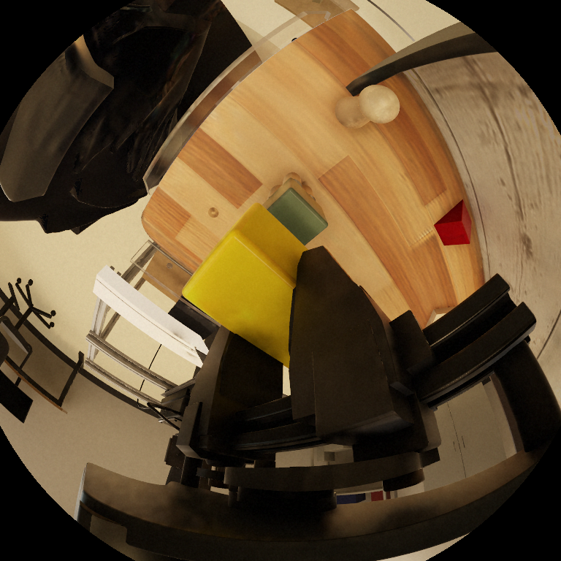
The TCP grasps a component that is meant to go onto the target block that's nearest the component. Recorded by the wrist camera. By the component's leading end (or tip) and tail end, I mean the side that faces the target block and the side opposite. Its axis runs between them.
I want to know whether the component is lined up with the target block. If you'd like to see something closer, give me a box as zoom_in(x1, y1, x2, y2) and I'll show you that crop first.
zoom_in(200, 140, 430, 370)
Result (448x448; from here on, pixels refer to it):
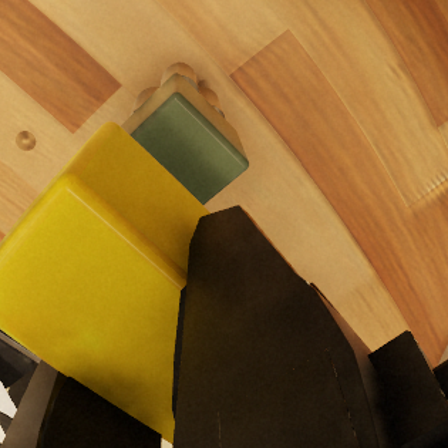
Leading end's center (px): (174, 267)
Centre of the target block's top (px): (175, 166)
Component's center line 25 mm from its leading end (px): (164, 354)
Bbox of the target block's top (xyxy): [98, 89, 253, 232]
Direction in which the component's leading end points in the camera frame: [0.10, -0.56, 0.82]
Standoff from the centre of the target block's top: 32.4 mm
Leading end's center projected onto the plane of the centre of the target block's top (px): (175, 195)
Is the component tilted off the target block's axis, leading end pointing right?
Yes
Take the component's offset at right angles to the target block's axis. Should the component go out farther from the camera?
No
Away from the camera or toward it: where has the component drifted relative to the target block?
Away from it
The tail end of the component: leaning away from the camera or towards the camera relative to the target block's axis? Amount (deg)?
Towards, 3 degrees
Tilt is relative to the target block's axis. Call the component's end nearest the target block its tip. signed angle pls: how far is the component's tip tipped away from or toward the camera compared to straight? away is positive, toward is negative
+3°
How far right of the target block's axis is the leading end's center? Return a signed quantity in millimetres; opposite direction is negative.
-0.1
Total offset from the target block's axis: 8.7 mm
